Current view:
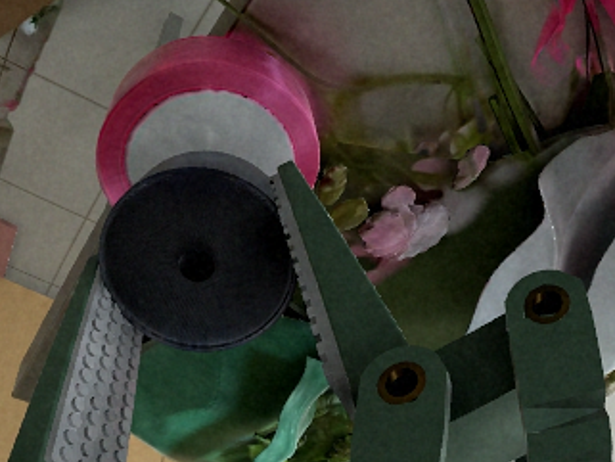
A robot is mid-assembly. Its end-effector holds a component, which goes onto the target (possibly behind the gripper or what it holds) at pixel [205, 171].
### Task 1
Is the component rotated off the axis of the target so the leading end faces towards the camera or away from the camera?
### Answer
away
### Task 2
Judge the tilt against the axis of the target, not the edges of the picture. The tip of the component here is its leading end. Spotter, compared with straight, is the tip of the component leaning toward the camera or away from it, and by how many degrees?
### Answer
Away from the camera, 24°
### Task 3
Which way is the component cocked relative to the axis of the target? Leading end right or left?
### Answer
right
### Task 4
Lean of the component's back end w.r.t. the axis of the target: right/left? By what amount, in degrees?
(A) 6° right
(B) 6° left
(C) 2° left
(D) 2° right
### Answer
B
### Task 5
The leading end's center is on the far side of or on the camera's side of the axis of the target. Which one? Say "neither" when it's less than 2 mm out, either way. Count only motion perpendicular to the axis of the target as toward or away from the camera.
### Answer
neither
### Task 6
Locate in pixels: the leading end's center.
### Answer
[206, 235]
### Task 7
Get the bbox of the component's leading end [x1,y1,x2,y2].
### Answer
[122, 150, 292, 310]
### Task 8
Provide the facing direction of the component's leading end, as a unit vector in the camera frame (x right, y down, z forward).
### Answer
[0.11, -0.20, 0.97]
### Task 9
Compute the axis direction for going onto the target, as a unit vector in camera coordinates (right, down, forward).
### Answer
[0.03, -0.59, 0.81]
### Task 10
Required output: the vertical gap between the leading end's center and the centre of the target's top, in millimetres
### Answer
31.4
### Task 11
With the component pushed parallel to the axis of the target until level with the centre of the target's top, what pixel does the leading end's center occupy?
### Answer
[208, 172]
